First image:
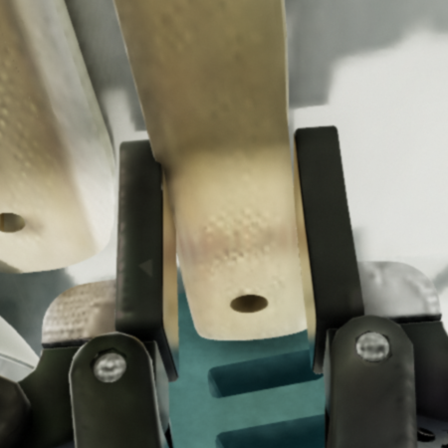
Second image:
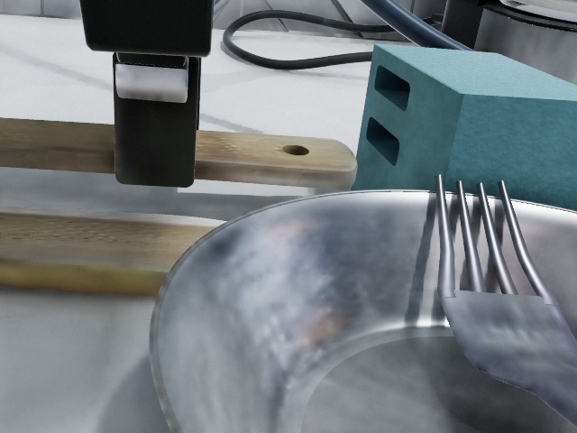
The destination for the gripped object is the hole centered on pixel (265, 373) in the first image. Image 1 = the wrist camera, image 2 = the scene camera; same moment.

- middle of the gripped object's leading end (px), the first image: (256, 329)
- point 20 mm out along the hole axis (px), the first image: (252, 337)
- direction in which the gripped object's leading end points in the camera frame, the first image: [0.09, 0.48, 0.87]
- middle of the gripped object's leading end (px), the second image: (354, 163)
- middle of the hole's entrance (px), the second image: (381, 140)
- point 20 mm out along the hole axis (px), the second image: (320, 137)
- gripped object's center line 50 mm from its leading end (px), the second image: (193, 154)
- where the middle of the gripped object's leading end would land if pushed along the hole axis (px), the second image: (377, 164)
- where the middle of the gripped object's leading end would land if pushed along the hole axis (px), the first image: (261, 342)
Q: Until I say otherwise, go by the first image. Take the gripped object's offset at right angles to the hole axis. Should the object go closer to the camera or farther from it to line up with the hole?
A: Closer
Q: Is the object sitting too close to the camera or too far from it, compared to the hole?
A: Too far
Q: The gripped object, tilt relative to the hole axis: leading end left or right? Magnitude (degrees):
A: left, 5 degrees
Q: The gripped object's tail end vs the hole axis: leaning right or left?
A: right
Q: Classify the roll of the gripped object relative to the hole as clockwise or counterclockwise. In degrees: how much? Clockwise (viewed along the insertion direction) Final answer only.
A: clockwise, 4 degrees
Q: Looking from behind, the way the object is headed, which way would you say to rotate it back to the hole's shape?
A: Counterclockwise.
